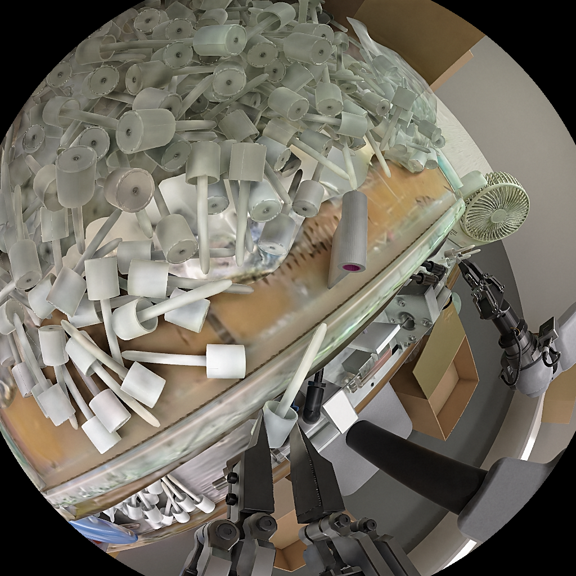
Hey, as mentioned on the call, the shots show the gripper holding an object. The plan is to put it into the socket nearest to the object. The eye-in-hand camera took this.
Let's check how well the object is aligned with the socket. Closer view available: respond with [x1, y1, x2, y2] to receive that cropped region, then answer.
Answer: [270, 230, 430, 390]
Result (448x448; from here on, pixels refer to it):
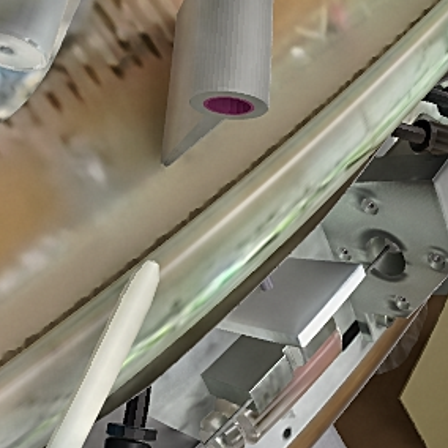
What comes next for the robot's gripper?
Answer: Tilt the object's rear end 17° right and 5° to the near side, pivoting on its leading end. Shift the object 10 mm right and 8 mm to the near side. Then push it straight in.
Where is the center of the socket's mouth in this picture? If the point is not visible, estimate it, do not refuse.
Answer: (228, 106)
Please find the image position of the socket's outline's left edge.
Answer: (206, 103)
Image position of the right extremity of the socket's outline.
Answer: (250, 108)
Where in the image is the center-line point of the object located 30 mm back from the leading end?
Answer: (84, 406)
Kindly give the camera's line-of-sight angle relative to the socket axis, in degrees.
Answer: 70°
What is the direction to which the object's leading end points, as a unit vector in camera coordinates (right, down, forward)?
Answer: [0.42, -0.91, 0.08]
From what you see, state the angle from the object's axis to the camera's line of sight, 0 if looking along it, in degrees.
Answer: 90°
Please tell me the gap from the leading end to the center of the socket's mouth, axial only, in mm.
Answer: 28 mm
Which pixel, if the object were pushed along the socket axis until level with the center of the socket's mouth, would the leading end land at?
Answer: (172, 115)
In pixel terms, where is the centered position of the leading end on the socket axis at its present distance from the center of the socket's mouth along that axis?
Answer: (212, 262)
